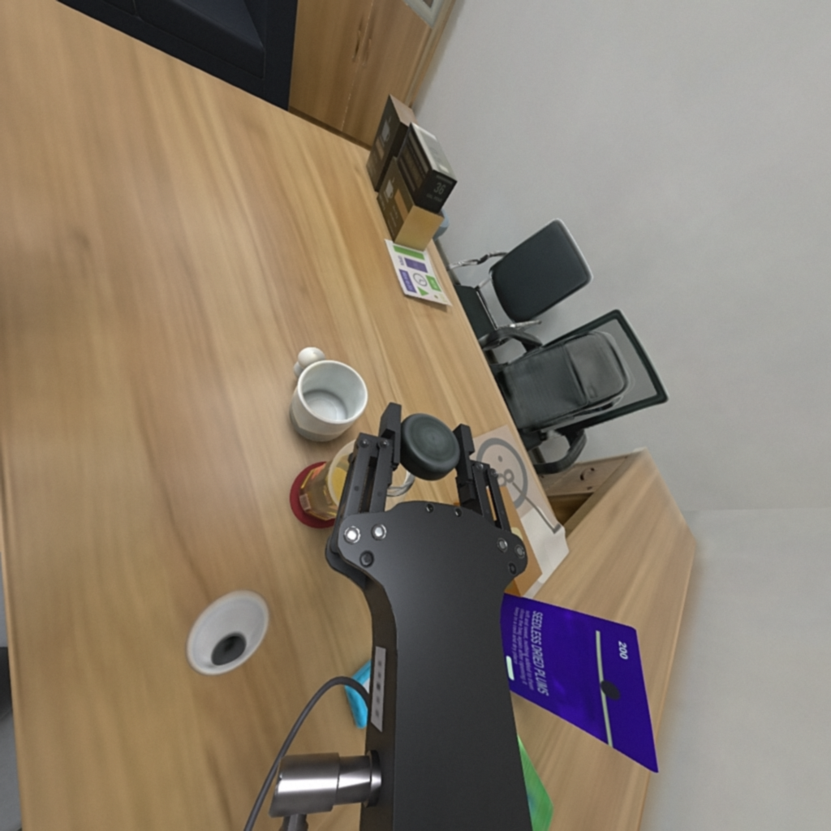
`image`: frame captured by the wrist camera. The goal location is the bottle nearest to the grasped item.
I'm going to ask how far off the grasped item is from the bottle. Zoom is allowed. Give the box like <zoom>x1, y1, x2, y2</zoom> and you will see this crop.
<zoom>350, 380, 500, 530</zoom>
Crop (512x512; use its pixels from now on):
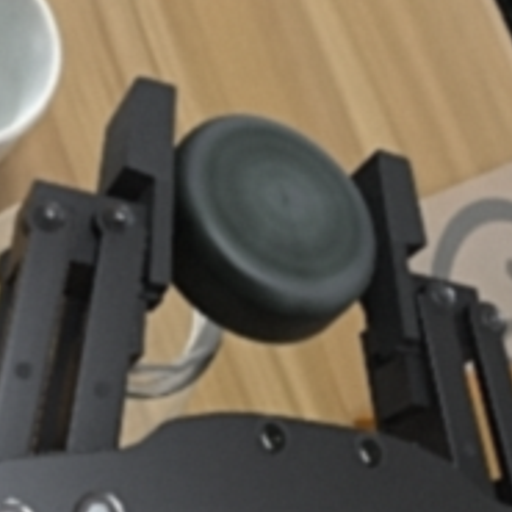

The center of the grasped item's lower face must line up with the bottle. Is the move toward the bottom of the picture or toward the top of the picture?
Down

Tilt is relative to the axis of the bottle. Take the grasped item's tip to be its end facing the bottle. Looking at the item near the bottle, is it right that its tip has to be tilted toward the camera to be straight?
No

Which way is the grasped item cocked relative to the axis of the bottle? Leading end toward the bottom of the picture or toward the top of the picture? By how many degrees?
Down, 16.8 degrees

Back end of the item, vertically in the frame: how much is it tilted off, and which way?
16.8°, up

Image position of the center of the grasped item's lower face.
(248, 238)

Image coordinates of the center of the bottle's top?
(163, 288)

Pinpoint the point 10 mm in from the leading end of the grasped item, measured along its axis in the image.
(277, 208)

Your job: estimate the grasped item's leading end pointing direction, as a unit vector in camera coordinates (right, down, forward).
[-0.48, 0.60, 0.64]

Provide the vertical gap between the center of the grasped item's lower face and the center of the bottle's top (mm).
37.2 mm

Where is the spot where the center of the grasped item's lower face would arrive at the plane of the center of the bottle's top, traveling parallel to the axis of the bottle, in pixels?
(155, 277)

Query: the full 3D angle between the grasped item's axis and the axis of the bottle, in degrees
18.3 degrees
